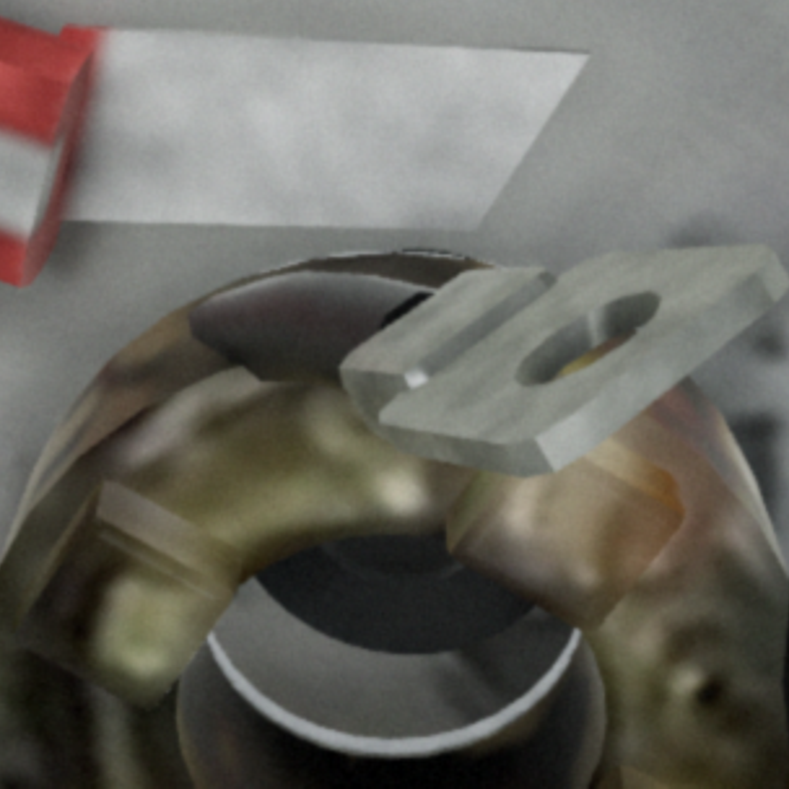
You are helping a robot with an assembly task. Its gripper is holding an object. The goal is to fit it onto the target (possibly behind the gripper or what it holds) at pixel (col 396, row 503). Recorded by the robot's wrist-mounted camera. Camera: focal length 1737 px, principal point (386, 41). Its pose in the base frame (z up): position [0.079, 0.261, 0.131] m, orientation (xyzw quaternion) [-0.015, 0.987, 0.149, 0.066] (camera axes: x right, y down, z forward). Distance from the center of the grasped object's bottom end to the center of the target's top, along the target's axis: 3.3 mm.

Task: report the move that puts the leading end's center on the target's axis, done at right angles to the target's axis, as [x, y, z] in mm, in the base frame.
[0.2, -4.2, 0.0]
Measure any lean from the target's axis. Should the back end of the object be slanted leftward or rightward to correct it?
It should be slanted leftward.
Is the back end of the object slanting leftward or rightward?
It slants rightward.
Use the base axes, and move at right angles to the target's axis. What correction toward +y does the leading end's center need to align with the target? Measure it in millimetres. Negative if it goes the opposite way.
-4.2
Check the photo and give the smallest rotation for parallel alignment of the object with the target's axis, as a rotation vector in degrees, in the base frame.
[1, 7, 0]
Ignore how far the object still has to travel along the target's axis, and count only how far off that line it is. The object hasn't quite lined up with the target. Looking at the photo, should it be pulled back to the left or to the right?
It should be pulled back to the left.
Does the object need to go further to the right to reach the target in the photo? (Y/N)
N
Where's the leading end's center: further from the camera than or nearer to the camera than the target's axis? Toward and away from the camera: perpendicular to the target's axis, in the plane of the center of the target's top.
Further
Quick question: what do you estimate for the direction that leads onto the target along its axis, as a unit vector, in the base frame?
[0.00, 0.00, -1.00]
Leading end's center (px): (392, 579)
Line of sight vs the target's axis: 32.8 degrees
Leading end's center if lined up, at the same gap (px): (390, 528)
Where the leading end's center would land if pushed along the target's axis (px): (398, 553)
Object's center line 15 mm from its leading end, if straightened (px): (361, 716)
